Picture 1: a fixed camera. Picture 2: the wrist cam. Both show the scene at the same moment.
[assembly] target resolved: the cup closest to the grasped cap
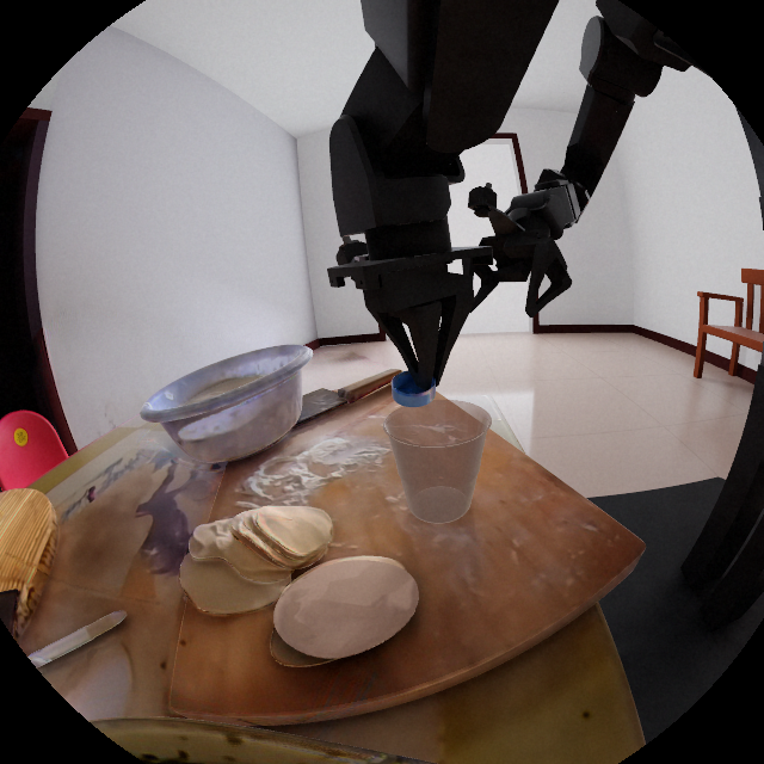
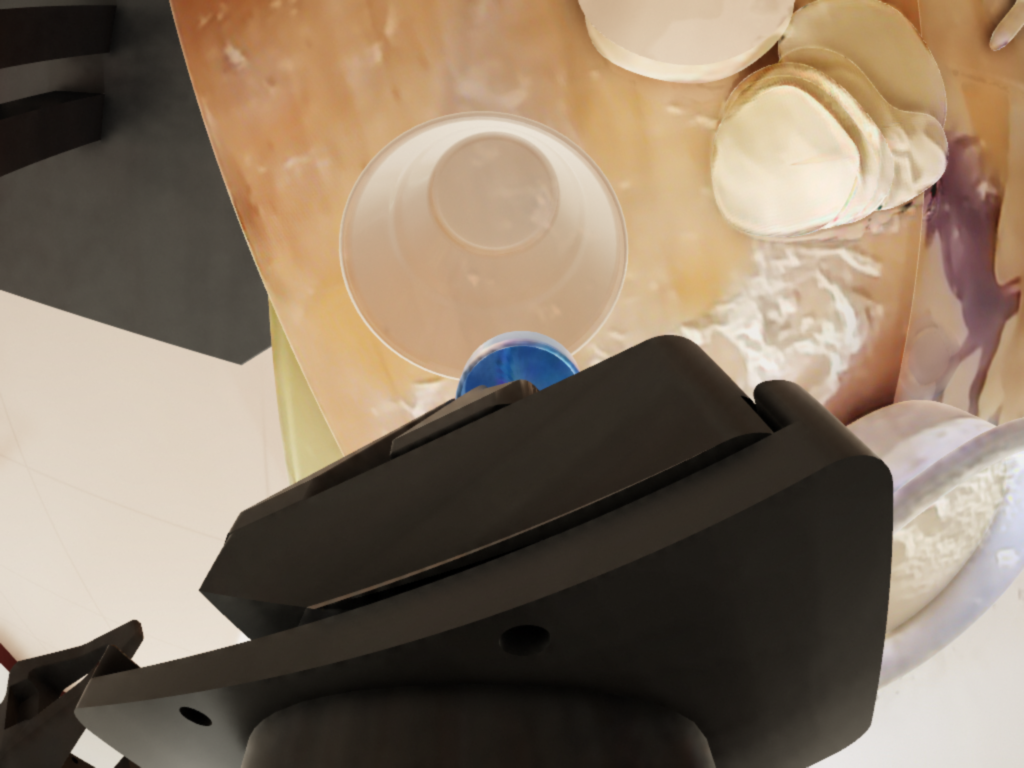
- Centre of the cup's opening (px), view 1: (437, 419)
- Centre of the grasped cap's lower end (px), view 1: (413, 394)
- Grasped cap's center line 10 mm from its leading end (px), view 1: (413, 384)
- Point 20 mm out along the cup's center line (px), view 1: (435, 391)
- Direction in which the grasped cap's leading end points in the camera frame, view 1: [0.09, 0.84, 0.54]
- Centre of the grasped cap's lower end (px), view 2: (521, 390)
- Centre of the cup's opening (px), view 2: (481, 259)
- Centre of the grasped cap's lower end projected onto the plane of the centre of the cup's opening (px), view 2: (521, 377)
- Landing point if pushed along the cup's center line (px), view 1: (414, 403)

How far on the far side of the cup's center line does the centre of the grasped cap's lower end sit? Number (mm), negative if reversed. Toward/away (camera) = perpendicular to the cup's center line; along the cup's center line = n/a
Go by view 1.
32.8

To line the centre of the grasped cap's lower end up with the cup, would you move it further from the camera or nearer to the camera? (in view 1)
Nearer

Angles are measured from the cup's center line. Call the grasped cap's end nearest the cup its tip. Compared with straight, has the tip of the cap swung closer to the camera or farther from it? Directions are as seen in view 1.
farther

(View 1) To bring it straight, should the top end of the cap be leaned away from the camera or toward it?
Lean it 16 degrees away from the camera.

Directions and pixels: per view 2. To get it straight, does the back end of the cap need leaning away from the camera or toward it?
Away from the camera
